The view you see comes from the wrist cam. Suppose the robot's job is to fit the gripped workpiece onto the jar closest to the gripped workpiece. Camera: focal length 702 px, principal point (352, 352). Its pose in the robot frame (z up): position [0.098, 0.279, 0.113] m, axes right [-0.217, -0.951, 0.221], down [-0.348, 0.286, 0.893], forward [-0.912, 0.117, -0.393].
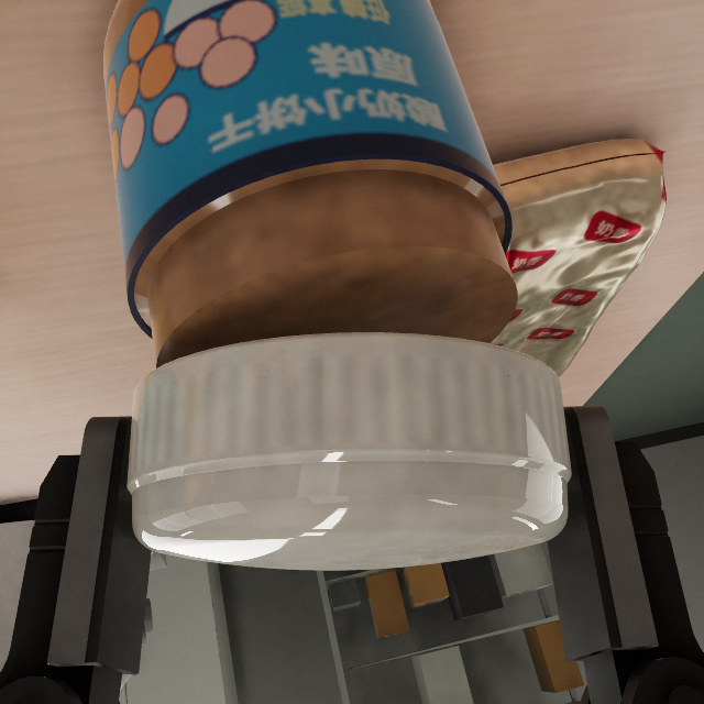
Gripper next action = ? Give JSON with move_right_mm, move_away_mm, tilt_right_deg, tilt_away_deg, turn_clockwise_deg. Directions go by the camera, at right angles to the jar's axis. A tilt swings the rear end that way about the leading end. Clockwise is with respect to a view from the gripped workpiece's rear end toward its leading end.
{"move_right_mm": 1.0, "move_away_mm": -2.7, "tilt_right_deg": 12, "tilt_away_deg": -5, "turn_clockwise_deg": 0}
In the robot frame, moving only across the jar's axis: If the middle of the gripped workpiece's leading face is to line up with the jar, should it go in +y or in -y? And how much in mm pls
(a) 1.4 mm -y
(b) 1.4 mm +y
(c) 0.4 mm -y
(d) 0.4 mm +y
a
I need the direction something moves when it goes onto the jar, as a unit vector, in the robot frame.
[0.00, 0.00, -1.00]
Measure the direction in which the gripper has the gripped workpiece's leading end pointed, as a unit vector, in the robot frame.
[0.05, -0.21, -0.98]
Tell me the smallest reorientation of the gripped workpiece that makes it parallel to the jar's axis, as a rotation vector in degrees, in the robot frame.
[12, 3, 0]
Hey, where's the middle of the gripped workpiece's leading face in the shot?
(347, 400)
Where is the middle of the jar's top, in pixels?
(341, 349)
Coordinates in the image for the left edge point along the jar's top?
(163, 391)
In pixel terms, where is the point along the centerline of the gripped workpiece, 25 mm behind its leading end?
(351, 552)
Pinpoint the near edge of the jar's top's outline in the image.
(320, 256)
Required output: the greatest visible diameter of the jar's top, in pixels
370 px
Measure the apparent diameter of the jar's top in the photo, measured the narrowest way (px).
152 px
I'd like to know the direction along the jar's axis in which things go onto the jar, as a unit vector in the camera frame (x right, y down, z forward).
[-0.22, -0.89, 0.39]
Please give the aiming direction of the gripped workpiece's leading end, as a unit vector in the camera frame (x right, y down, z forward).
[-0.03, -0.95, 0.31]
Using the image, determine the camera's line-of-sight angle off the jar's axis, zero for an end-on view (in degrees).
66 degrees
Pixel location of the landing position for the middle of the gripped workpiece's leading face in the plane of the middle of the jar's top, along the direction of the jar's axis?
(337, 356)
